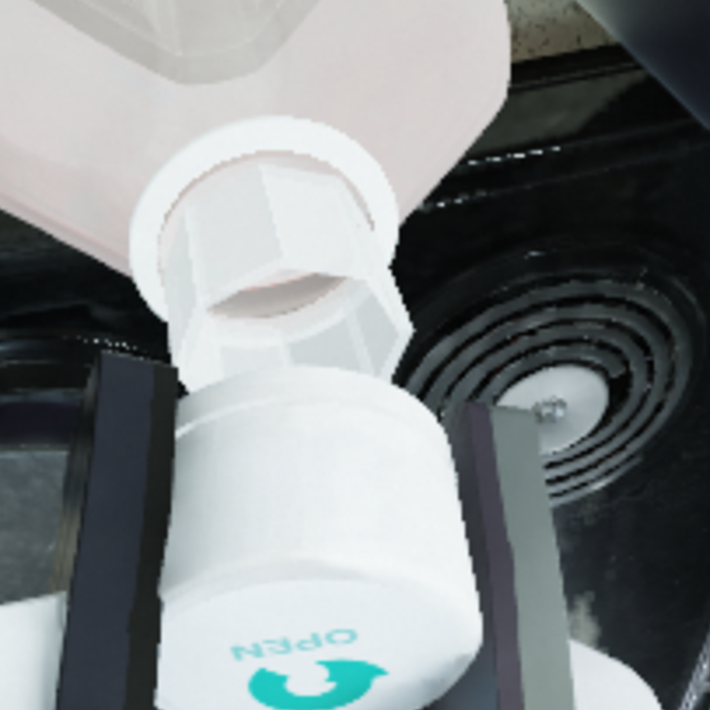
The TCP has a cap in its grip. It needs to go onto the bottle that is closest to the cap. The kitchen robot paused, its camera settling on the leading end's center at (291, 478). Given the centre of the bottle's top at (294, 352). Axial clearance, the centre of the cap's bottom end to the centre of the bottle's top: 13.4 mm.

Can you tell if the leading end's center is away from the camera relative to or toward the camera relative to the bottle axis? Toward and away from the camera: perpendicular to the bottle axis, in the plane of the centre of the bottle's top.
away

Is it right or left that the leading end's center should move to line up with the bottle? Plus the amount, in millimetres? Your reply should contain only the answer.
right, 3.0 mm

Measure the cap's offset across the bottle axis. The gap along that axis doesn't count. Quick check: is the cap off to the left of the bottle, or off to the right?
It's off to the left.

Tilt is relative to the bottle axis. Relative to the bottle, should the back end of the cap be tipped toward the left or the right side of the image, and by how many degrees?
Toward the right side, 4 degrees

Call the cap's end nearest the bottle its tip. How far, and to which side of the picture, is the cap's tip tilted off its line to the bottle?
4° to the right
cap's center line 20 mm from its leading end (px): (310, 652)
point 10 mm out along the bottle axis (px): (310, 419)
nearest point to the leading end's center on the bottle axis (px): (316, 443)
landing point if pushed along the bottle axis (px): (272, 386)
